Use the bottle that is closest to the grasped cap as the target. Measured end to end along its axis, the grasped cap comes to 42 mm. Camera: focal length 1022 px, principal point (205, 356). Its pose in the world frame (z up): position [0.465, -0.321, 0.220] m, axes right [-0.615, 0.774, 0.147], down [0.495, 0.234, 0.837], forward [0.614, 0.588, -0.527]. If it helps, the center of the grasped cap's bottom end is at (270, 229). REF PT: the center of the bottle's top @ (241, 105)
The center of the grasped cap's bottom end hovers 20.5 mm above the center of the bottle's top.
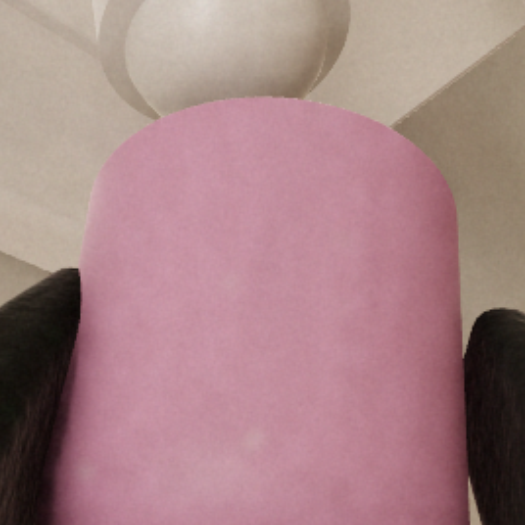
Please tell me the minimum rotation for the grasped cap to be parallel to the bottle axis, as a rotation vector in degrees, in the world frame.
[-10, -9, 0]
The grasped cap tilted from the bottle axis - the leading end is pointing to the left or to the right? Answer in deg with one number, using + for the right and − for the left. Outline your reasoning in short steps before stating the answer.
Leading end at (270, 229)
30 mm back along its center line: (251, 503)
If it were straight, that would be at (333, 500)
The difference has a component of 80.5 px to the left
At about 11.67 px/mm, that's 80.5 / 11.67 = 6.9 mm
Its back end leans asin(6.9 / 30) = 13° that way, so its leading end points to the right
So: 13
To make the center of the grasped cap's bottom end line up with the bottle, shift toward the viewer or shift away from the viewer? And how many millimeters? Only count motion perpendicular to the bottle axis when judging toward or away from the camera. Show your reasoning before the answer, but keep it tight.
Leading end at (270, 229), bottle at (241, 105)
Gap along the axis ≈ 20.5 mm
Pushed straight on, it lands at (237, 88)
Its miss has a component of 17.1 px toward the viewer
Scale that way ≈ 6.49 px/mm
Offset = 17.1 / 6.49 = 2.6 mm
So: 2.6 mm away
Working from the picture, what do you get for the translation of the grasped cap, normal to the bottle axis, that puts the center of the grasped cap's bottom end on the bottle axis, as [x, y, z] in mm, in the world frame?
[1.7, 2.0, 0.0]
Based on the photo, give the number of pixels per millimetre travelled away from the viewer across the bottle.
6.4
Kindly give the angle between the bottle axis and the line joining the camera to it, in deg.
45
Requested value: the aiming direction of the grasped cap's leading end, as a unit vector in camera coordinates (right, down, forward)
[0.09, -0.85, 0.52]
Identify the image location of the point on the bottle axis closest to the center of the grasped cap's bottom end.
(273, 245)
